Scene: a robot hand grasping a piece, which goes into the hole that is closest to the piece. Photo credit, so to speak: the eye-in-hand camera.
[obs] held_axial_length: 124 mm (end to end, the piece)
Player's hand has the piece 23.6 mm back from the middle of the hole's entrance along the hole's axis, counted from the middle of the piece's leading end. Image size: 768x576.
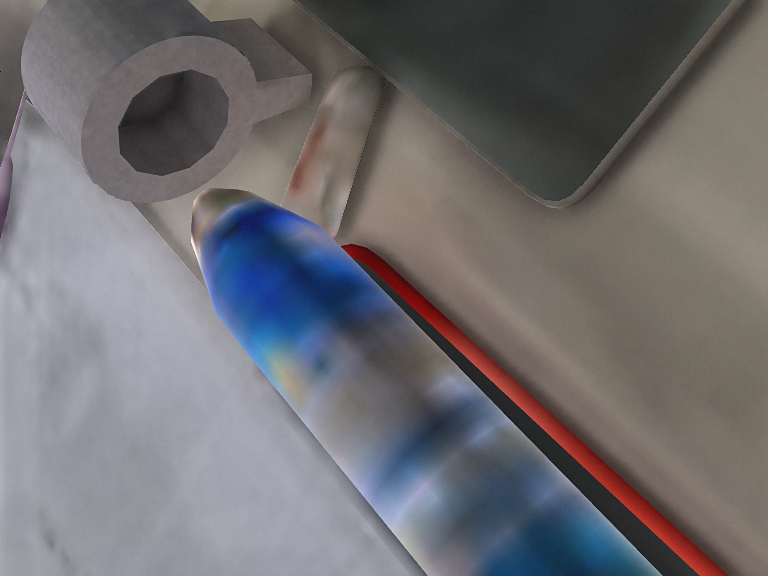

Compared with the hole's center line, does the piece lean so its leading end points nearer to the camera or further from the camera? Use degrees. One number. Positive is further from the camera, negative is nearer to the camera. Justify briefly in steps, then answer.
Leading end at [206, 200]
50 mm back along its center line: [375, 389]
If it were straight, that would be at [372, 391]
The difference has a component of 0.4 px further from the camera
At about 2.09 px/mm, that's 0.4 / 2.09 = 0.2 mm
Its rear end leans asin(0.2 / 50) = 0° that way
Answer: 0

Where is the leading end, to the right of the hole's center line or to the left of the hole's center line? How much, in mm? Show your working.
Leading end at [206, 200], hole at [176, 125]
Gap along the axis ≈ 23.6 mm
Pushed straight in, it lands at [145, 130]
Its miss has a component of 26.2 px to the left
Scale that way ≈ 4.9 px/mm
Offset = 26.2 / 4.9 = 5.3 mm
Answer: left, 5.3 mm

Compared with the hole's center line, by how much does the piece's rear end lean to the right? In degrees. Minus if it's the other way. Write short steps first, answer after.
Leading end at [206, 200]
50 mm back along its center line: [375, 389]
If it were straight, that would be at [372, 391]
The difference has a component of 3.2 px to the right
At about 6.33 px/mm, that's 3.2 / 6.33 = 0.5 mm
Its rear end leans asin(0.5 / 50) = 1° that way, so its leading end points to the left
Answer: 1

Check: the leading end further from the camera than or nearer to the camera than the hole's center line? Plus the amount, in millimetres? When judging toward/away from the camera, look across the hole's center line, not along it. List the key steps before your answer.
Leading end at [206, 200], hole at [176, 125]
Gap along the axis ≈ 23.6 mm
Pushed straight in, it lands at [145, 130]
Its miss has a component of 15.7 px nearer to the camera
Scale that way ≈ 3.71 px/mm
Offset = 15.7 / 3.71 = 4.2 mm
Answer: nearer, 4.2 mm
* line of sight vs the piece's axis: 51°
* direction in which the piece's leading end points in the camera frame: [-0.64, -0.65, 0.41]
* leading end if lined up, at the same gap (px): [237, 193]
